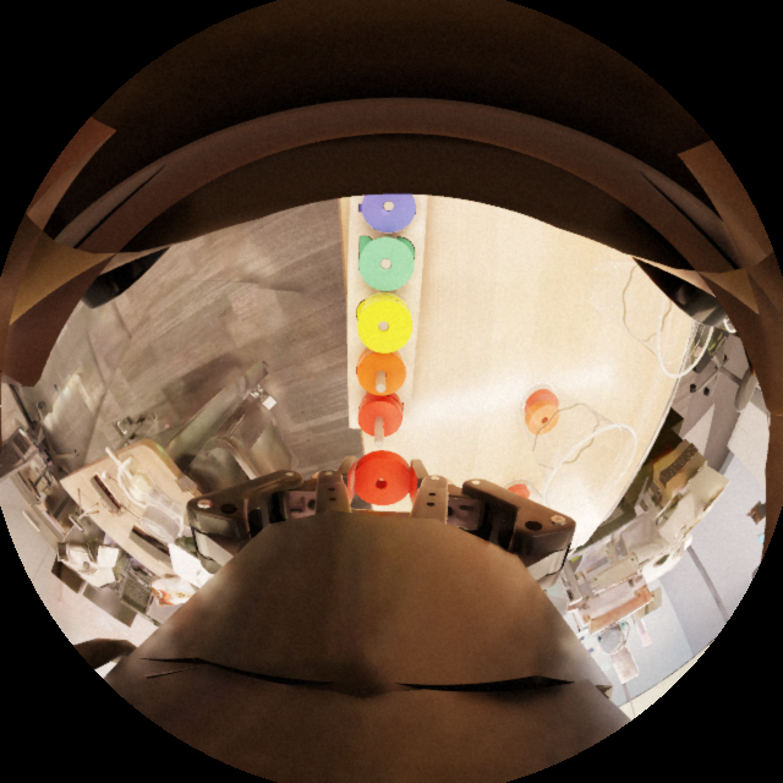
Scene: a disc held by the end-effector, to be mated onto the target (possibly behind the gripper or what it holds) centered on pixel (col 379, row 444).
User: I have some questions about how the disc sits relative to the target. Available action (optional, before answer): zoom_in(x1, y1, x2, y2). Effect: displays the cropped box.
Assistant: zoom_in(320, 420, 450, 550)
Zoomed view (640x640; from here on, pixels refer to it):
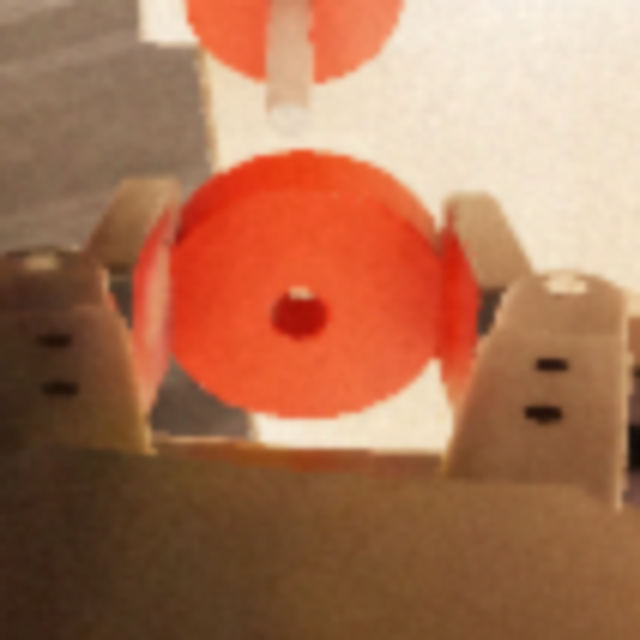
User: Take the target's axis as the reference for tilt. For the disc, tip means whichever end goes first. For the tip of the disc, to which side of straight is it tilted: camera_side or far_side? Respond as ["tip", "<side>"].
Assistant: ["tip", "far_side"]
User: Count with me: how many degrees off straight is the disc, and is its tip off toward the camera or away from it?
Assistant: 12 degrees, away from the camera.
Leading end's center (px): [305, 267]
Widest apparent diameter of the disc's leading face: 280 px
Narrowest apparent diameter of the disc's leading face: 227 px
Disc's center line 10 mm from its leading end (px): [304, 311]
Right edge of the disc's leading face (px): [446, 267]
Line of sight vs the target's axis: 40°
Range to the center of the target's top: 20.7 cm
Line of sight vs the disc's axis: 34°
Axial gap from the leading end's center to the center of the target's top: 31.0 mm
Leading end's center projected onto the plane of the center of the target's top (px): [303, 119]
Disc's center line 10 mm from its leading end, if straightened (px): [306, 323]
